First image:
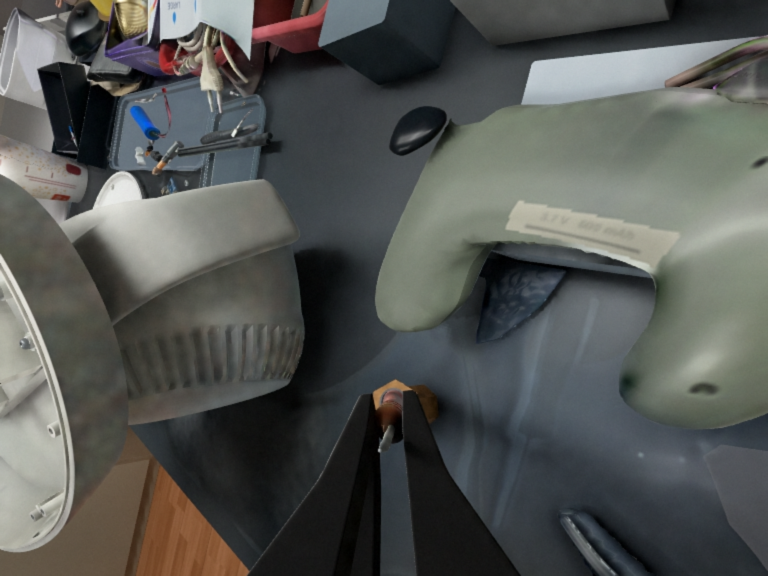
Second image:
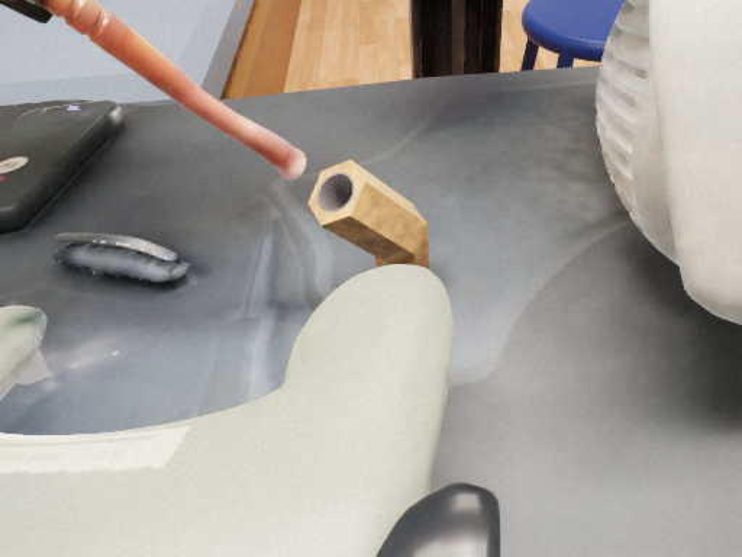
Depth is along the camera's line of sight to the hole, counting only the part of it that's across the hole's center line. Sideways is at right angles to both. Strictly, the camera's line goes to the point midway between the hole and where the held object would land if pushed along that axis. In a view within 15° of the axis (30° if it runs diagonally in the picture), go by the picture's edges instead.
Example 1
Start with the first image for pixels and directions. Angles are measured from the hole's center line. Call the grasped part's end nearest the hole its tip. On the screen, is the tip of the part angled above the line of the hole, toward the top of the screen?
Yes
